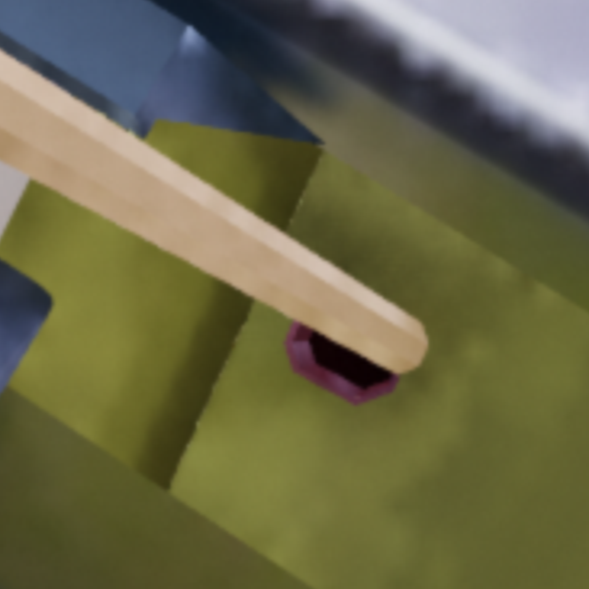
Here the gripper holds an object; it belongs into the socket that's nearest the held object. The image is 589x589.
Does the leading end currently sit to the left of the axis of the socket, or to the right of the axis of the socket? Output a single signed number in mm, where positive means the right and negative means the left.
3.8
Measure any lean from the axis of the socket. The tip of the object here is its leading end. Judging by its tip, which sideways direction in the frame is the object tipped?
Right
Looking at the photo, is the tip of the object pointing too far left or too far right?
It's pointing too far right.
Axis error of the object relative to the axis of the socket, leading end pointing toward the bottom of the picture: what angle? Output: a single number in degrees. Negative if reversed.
15
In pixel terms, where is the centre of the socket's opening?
[347, 344]
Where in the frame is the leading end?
[395, 341]
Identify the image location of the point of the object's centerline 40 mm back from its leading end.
[102, 168]
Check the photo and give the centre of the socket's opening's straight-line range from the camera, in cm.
13.2 cm
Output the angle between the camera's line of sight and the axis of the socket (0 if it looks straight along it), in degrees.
3°
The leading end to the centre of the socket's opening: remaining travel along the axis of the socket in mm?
Hard to tell when looking along the axis: roughly 0 to 11 mm. A look from the side would settle it.
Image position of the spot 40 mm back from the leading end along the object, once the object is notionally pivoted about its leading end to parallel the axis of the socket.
[380, 348]
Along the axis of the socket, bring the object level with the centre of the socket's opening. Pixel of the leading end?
[396, 341]
